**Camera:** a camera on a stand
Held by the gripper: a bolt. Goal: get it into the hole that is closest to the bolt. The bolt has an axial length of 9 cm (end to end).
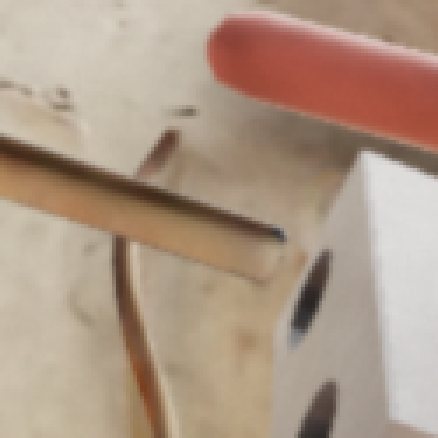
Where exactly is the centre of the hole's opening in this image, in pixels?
(309, 299)
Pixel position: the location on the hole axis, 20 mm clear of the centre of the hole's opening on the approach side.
(118, 226)
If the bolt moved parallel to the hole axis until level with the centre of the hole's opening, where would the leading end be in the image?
(333, 278)
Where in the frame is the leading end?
(280, 257)
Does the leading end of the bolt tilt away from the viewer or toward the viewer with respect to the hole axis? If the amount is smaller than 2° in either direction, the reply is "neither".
Toward
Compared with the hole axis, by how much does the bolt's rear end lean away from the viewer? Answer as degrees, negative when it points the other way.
4.5
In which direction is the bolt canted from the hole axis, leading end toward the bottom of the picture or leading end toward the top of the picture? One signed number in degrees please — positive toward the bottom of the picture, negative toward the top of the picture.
-2.7
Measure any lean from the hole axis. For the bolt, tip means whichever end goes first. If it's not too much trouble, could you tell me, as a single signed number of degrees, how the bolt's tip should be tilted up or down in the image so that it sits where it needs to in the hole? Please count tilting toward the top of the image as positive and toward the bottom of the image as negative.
-2.7°
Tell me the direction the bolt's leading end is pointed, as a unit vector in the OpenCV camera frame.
[0.94, 0.33, 0.09]
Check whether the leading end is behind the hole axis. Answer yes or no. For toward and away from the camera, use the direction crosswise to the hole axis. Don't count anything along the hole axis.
No
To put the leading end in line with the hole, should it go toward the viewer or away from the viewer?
Away
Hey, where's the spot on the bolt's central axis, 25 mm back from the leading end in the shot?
(21, 171)
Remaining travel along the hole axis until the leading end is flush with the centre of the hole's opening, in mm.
5 mm
